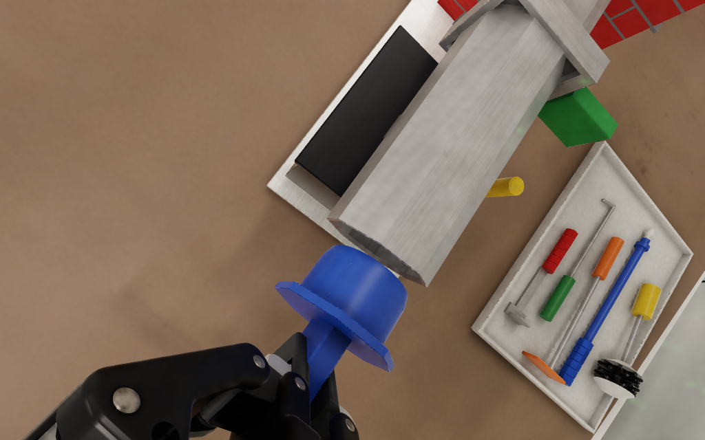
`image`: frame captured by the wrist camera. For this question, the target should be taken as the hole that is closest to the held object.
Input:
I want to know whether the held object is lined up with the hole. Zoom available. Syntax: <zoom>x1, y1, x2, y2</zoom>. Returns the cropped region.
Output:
<zoom>250, 190, 500, 440</zoom>
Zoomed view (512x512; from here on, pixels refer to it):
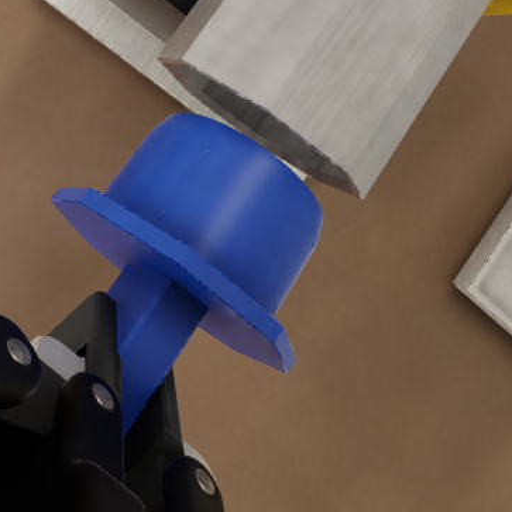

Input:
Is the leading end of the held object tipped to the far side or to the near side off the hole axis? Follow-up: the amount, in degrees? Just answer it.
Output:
14 degrees to the far side

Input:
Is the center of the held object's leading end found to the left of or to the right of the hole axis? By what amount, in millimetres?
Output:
3.2 mm right
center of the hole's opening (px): (257, 127)
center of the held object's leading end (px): (242, 171)
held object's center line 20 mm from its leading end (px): (197, 238)
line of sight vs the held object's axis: 72 degrees
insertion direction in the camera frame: [0.57, -0.80, 0.17]
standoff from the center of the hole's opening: 11.1 mm
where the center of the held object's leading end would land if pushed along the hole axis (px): (267, 134)
